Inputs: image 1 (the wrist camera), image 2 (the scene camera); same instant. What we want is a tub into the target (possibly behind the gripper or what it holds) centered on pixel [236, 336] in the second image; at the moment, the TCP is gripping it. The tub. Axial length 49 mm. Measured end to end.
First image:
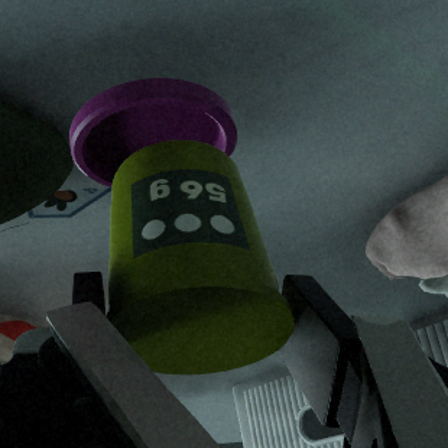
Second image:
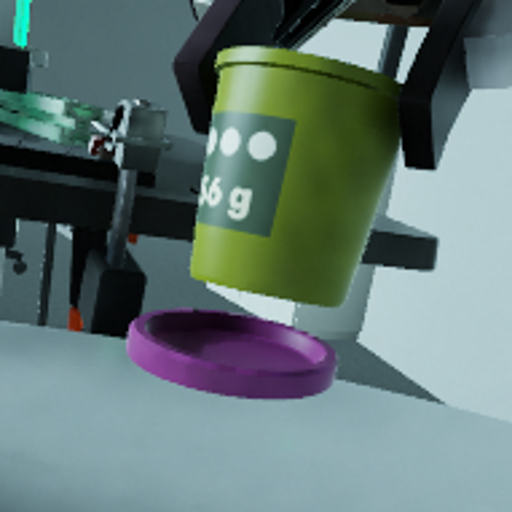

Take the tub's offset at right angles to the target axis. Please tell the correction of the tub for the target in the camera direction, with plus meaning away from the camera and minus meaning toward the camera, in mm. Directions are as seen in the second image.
+1.2 mm

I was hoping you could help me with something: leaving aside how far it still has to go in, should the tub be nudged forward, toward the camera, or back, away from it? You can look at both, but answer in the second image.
back

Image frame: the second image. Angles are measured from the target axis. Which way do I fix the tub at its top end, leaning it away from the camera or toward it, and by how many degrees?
Toward the camera, 8°

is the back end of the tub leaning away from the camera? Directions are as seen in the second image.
yes

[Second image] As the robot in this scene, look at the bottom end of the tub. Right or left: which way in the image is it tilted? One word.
left

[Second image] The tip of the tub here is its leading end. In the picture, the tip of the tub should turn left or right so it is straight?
right

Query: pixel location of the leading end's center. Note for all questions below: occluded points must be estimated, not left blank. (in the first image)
(175, 182)

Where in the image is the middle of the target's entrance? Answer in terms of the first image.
(154, 150)

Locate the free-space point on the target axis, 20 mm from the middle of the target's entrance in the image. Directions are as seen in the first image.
(159, 207)

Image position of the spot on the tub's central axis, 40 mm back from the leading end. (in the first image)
(187, 302)

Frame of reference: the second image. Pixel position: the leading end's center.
(267, 291)

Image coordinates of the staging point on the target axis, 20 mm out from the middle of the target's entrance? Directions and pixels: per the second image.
(250, 254)

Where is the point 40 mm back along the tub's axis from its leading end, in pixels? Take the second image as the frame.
(302, 120)

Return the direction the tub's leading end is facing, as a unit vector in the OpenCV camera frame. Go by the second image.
[-0.20, 0.98, 0.08]

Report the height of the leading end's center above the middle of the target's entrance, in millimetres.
12.3 mm

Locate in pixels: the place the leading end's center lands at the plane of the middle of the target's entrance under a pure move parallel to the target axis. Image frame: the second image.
(258, 341)

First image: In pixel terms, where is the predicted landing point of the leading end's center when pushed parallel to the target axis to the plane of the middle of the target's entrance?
(171, 148)
